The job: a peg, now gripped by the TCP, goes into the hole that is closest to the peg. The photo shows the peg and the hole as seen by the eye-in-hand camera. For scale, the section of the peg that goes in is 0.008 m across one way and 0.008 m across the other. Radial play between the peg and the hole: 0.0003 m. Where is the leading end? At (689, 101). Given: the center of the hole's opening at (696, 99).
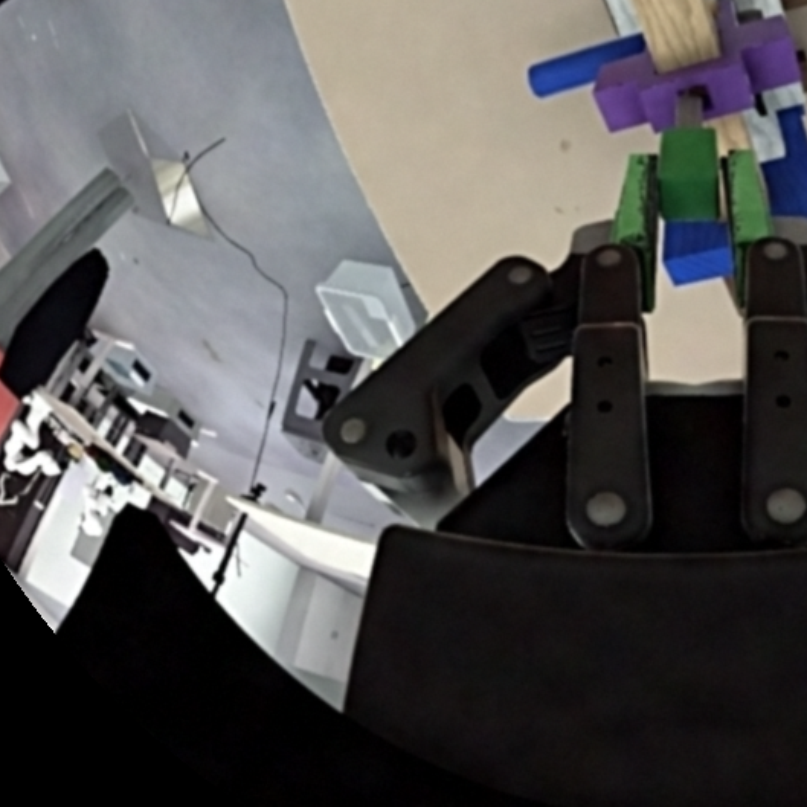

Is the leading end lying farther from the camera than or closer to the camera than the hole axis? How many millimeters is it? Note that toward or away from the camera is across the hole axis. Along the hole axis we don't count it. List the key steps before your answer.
Leading end at (689, 101), hole at (696, 99)
Gap along the axis ≈ 1.1 mm
Pushed straight in, it lands at (689, 99)
Its miss has a component of 0.1 px closer to the camera
Scale that way ≈ 2.61 px/mm
Offset = 0.1 / 2.61 = 0.0 mm
So: 0.0 mm

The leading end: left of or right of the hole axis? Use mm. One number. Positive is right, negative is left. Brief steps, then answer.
Leading end at (689, 101), hole at (696, 99)
Gap along the axis ≈ 1.1 mm
Pushed straight in, it lands at (689, 99)
Its miss has a component of 6.3 px left
Scale that way ≈ 3.0 px/mm
Offset = 6.3 / 3.0 = 2.1 mm
So: -2.1

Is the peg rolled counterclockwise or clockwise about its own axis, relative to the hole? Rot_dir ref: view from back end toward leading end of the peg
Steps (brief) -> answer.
Across its leading end, its midline runs from (681, 101) to (698, 100)
Matched to the hole, that would run from (681, 103) to (698, 98)
So it's rolled about 16° clockwise
So: Clockwise

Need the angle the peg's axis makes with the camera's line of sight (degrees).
29

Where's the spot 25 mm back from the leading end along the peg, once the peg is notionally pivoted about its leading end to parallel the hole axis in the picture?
(689, 143)
